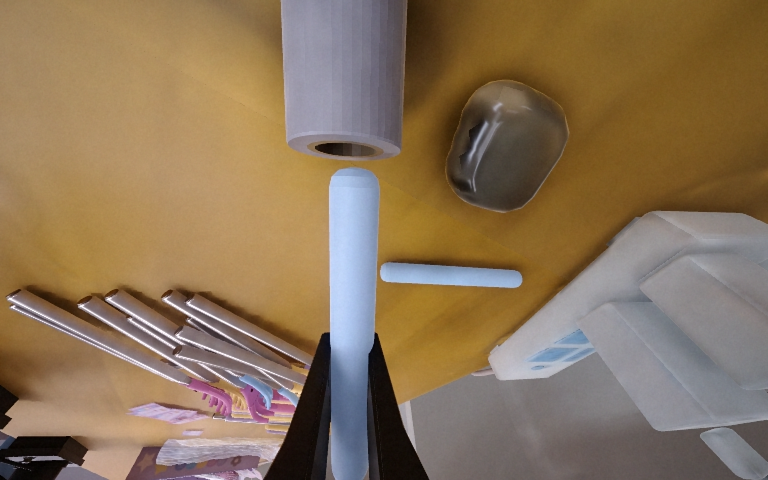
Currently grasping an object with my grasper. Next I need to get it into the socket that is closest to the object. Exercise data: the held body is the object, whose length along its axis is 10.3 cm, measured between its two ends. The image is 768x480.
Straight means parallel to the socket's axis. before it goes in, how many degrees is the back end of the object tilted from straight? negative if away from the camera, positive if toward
-3°
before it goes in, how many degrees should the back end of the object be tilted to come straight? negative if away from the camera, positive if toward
+3°
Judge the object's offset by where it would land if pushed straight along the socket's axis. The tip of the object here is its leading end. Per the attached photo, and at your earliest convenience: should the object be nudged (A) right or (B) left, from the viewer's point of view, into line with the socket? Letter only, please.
B
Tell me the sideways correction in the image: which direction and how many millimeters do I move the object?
Left, 2 mm
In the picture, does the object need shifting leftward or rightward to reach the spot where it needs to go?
It needs shifting leftward.
